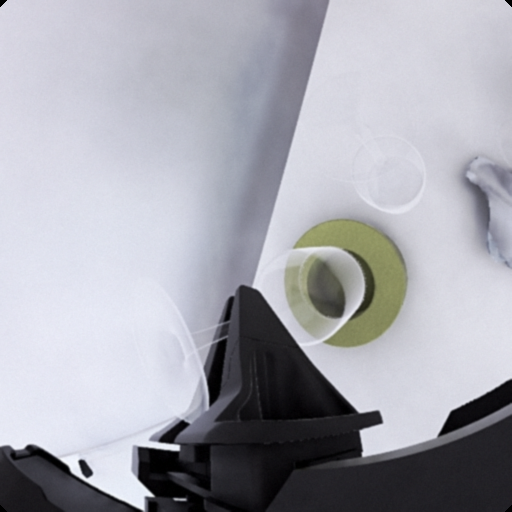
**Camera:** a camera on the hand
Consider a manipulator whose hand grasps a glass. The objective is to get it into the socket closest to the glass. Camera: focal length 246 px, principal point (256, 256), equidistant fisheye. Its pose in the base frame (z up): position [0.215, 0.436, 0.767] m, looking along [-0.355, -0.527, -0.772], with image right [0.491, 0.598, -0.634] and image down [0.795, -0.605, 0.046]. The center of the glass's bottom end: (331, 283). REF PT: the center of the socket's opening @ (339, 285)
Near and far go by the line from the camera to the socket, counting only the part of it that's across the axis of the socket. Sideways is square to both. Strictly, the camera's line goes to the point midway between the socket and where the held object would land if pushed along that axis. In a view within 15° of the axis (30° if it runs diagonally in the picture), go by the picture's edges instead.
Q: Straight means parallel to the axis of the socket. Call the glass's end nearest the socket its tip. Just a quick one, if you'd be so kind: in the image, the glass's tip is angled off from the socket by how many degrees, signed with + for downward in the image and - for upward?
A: -2°

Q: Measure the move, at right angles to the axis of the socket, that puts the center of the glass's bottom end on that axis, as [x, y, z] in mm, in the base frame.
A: [2.3, -7.9, 0.0]

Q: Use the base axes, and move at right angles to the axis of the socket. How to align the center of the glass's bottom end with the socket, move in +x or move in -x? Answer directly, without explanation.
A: +x

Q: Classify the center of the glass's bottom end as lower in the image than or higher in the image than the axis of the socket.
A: Higher

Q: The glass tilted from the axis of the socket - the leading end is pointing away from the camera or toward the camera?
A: Toward

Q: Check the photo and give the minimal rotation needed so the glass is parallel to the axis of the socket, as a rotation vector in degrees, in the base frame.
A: [-6, -1, 0]

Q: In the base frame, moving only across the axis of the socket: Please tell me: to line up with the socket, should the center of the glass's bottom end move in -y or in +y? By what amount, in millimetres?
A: -y, 8 mm

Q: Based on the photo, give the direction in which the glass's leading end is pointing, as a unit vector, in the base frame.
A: [-0.01, 0.10, -1.00]

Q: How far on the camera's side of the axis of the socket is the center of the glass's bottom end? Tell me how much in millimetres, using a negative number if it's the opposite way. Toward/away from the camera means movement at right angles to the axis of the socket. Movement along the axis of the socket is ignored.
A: 7

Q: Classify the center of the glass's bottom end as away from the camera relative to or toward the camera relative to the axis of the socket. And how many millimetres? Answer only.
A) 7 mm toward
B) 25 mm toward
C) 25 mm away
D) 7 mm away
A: A

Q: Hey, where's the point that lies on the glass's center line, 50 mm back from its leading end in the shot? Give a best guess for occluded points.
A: (292, 301)

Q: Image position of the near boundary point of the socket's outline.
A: (371, 271)

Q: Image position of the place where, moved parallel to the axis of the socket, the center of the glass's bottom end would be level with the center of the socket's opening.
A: (344, 278)
